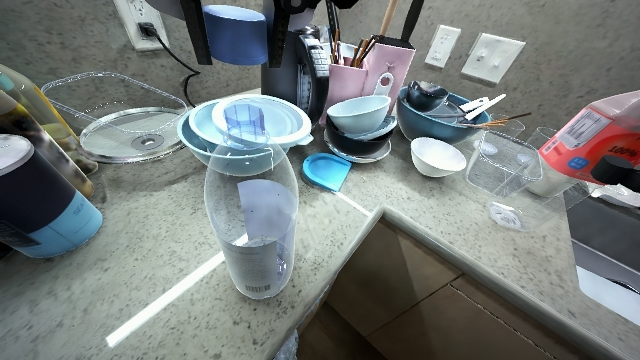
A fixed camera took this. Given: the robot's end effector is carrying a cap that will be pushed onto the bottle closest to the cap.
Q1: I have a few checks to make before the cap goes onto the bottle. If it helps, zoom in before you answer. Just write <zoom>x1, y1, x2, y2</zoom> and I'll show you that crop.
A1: <zoom>100, 0, 290, 190</zoom>
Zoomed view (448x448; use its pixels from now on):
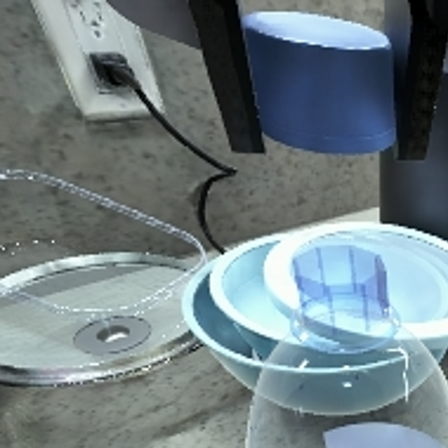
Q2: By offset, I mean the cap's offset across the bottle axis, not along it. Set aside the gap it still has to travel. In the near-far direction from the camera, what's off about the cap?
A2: It's too far from the camera.
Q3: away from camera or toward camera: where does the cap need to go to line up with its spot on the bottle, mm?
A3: toward camera, 4 mm
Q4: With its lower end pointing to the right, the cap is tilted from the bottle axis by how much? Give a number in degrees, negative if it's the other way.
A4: -1
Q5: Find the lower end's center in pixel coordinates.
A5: (329, 129)
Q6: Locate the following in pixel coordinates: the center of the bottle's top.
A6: (339, 265)
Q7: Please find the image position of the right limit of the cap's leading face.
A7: (396, 135)
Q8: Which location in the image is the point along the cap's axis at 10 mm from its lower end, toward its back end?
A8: (324, 78)
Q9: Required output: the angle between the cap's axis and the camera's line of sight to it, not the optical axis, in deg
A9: 73
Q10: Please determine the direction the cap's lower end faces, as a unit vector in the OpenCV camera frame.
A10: [-0.17, 0.68, 0.71]
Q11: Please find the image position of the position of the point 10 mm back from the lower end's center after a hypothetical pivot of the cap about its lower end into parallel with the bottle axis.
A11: (323, 78)
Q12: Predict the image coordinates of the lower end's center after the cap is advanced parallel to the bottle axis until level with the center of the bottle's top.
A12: (344, 257)
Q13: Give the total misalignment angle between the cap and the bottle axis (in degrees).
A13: 3
